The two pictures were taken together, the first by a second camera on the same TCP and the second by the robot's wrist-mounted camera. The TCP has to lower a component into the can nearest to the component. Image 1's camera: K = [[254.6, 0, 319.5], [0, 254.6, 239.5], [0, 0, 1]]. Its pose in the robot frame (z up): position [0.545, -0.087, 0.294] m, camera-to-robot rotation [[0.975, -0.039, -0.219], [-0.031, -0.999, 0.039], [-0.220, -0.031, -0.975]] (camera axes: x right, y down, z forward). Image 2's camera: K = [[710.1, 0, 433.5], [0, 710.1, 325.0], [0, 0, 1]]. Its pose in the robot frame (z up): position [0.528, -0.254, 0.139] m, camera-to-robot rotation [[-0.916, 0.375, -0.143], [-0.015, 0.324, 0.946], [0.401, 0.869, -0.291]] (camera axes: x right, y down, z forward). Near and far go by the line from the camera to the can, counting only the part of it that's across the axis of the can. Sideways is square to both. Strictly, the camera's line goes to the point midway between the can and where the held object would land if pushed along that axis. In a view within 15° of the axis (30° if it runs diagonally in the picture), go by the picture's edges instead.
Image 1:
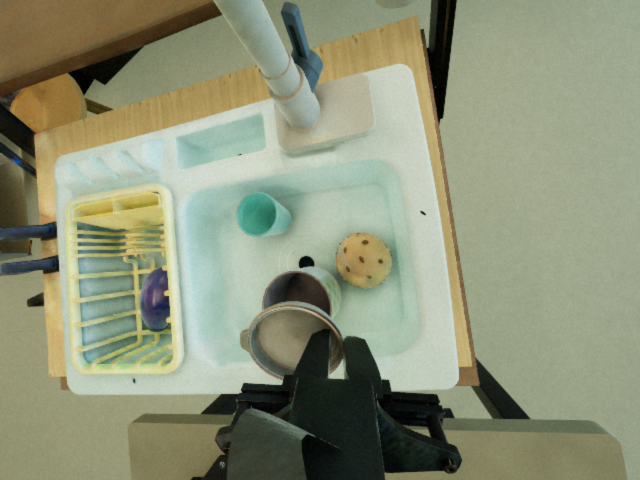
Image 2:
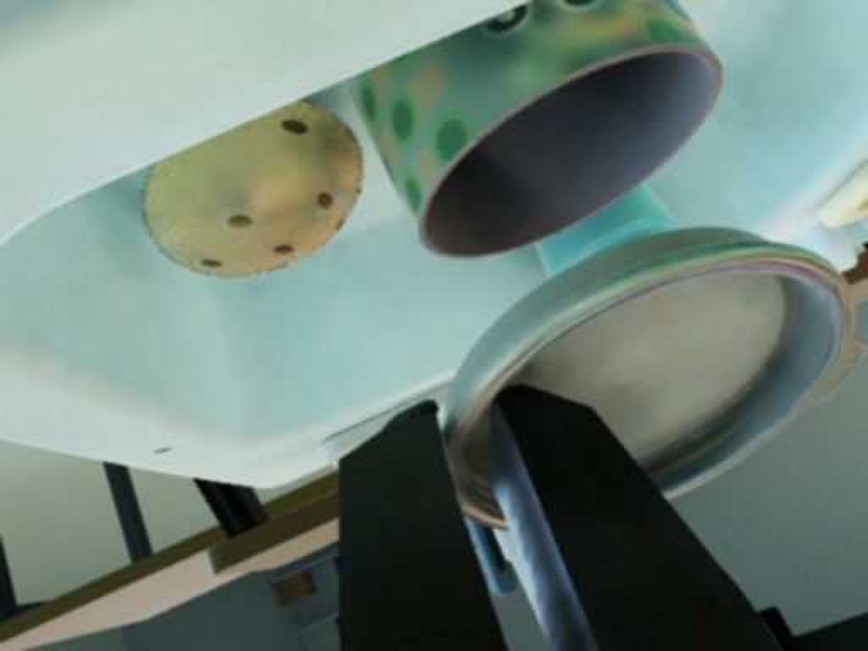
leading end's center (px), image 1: (296, 336)
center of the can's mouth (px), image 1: (295, 307)
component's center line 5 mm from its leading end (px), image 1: (295, 342)
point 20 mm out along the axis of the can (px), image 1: (287, 313)
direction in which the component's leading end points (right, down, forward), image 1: [0.08, -0.36, 0.93]
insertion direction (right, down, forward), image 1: [0.22, 0.03, 0.97]
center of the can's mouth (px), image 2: (567, 169)
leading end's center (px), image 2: (620, 373)
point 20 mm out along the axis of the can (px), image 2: (617, 257)
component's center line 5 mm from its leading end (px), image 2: (635, 397)
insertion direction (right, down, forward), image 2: [-0.40, -0.87, 0.29]
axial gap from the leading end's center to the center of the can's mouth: 40.9 mm
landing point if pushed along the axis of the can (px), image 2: (508, 164)
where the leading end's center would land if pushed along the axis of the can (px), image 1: (311, 320)
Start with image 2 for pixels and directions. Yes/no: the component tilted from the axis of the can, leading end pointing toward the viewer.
no
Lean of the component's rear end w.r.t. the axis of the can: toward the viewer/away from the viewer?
toward
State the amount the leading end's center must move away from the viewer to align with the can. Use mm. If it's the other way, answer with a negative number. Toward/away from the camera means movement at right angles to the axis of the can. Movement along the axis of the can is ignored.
15.1
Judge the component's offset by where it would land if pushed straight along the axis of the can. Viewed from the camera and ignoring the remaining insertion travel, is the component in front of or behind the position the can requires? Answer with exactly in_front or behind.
in_front
